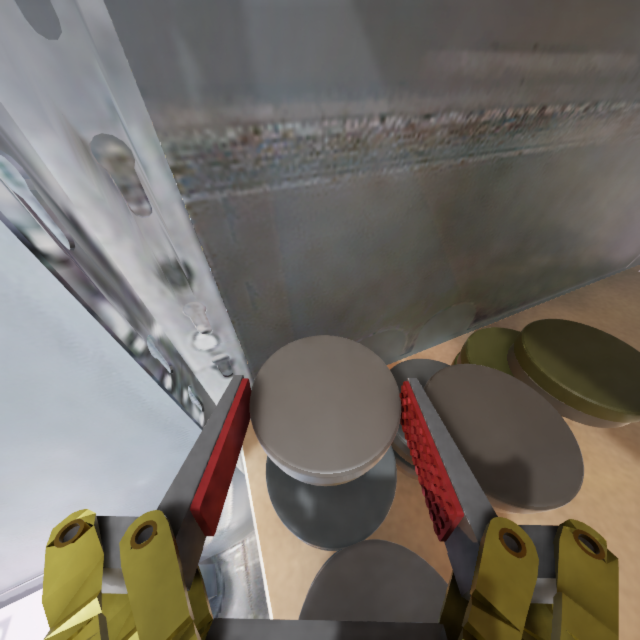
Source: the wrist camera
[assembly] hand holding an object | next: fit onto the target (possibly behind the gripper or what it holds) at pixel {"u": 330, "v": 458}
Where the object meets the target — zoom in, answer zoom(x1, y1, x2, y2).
zoom(160, 270, 460, 570)
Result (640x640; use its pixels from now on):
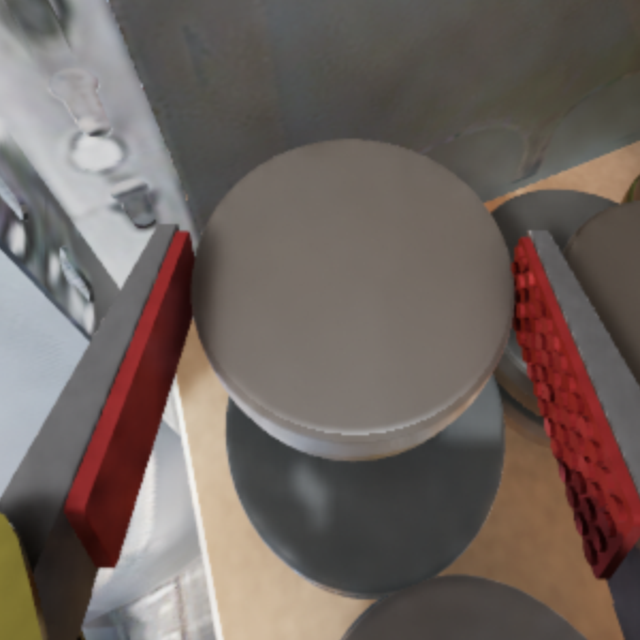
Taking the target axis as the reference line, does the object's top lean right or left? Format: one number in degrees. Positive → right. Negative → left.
1
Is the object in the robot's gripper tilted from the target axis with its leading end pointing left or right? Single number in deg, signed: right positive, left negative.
-1
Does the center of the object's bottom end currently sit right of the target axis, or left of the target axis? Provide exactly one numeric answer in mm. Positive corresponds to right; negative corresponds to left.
-4.3
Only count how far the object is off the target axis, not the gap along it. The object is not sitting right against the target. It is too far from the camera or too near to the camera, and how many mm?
Too far from the camera, by 19.7 mm.
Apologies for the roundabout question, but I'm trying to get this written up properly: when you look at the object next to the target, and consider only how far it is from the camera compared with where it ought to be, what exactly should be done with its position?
Move it closer to the camera
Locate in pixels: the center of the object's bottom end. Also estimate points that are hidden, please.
(350, 299)
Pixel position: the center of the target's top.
(364, 401)
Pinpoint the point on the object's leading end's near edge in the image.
(346, 462)
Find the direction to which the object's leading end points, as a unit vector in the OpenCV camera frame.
[0.00, 0.71, 0.70]
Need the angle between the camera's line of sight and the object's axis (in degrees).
25°
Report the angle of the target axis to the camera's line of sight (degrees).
15°
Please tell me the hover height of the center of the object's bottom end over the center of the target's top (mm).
21.7 mm
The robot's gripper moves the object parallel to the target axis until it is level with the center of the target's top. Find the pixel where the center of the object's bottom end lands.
(351, 330)
